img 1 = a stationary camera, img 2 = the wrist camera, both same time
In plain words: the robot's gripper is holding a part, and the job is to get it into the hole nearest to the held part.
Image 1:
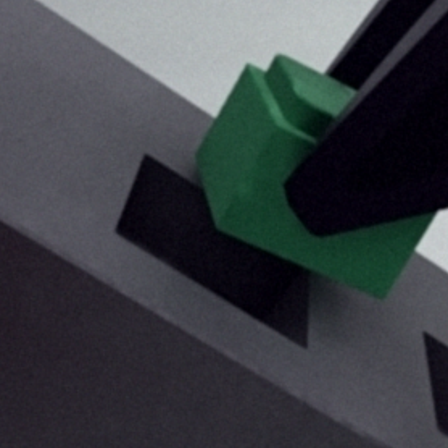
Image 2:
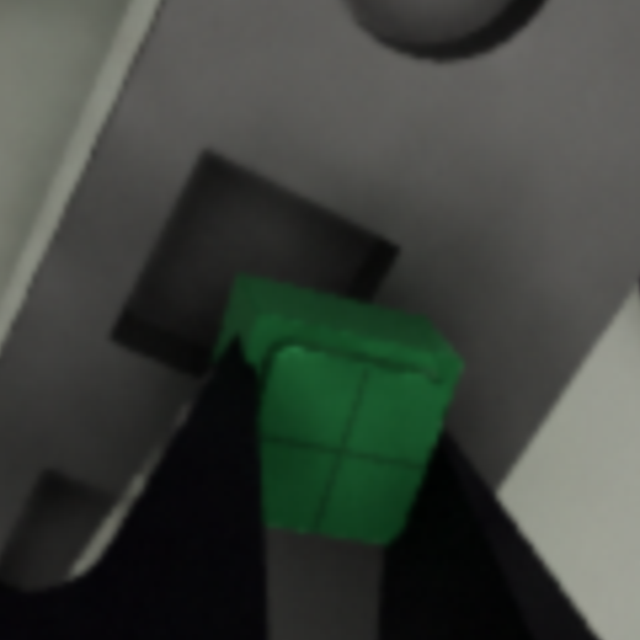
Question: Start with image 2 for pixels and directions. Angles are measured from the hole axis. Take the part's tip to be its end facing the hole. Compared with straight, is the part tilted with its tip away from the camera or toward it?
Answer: It's tilted with its tip away from the camera.
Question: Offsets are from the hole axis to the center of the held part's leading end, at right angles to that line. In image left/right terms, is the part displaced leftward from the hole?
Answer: No
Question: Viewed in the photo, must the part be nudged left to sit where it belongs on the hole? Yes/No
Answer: Yes
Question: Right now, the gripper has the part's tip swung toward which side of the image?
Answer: Left
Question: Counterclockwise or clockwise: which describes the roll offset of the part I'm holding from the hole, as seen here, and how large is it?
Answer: Counterclockwise, 10.9°.
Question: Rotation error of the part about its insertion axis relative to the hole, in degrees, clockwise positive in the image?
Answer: -10.9
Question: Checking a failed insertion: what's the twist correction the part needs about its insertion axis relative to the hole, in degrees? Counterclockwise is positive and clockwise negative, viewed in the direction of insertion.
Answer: -10.9°
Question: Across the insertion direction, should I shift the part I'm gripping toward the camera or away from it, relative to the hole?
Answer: I should shift it toward the camera.
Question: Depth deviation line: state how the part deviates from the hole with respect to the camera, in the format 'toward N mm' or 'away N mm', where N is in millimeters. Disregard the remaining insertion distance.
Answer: away 15.7 mm
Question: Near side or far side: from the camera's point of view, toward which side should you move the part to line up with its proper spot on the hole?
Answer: Near side
